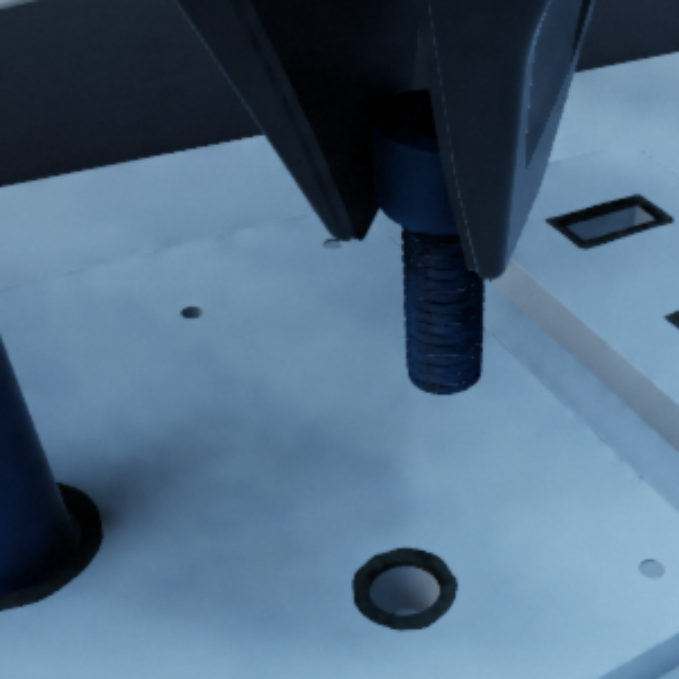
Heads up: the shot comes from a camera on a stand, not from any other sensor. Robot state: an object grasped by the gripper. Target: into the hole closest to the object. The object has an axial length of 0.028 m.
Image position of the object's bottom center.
(444, 371)
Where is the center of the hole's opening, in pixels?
(404, 587)
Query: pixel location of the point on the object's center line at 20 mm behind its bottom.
(444, 201)
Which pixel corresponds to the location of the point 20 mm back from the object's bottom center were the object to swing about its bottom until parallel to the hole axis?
(445, 200)
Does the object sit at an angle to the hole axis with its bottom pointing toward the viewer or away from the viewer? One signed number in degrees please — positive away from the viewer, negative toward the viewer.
1
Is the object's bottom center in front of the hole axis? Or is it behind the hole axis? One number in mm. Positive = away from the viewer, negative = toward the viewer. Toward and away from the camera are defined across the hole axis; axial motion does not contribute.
4.4
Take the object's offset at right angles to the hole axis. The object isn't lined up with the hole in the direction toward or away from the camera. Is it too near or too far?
Too far
